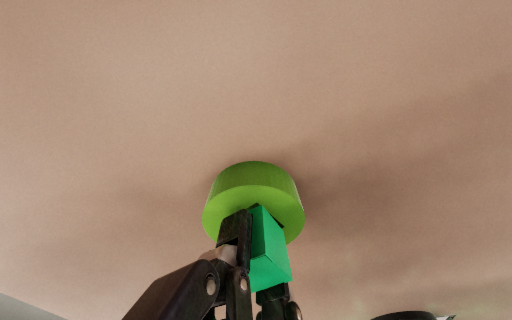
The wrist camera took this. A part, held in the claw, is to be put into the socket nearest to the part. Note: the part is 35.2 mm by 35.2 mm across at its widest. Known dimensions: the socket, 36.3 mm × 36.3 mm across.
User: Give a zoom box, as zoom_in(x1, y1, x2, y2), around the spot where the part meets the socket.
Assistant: zoom_in(190, 170, 310, 290)
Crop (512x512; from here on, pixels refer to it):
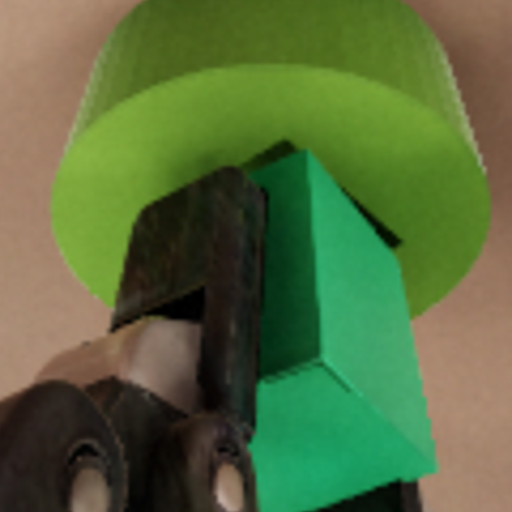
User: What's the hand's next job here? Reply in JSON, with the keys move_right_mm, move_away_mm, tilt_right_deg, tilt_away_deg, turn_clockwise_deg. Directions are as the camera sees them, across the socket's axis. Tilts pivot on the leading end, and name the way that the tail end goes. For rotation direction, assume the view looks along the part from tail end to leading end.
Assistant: {"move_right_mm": 0.0, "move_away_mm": 1.7, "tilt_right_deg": -1, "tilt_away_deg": 1, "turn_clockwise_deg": -8}
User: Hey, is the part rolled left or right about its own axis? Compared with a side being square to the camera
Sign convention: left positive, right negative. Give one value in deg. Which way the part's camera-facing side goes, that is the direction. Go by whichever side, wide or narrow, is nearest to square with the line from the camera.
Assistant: +30.6
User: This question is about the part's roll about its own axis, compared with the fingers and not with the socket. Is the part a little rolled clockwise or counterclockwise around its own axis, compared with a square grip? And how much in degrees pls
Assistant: 6.9 degrees clockwise
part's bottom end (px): (271, 241)
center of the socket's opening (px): (271, 235)
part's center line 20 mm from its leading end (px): (273, 349)
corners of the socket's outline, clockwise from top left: (134, 226), (285, 137), (405, 243), (259, 314)
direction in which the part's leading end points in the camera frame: [-0.03, -0.51, 0.86]
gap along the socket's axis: 0.3 cm
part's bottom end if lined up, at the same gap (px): (271, 247)
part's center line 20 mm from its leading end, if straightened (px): (270, 350)
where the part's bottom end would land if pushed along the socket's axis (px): (271, 229)
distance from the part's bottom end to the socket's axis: 0.2 cm
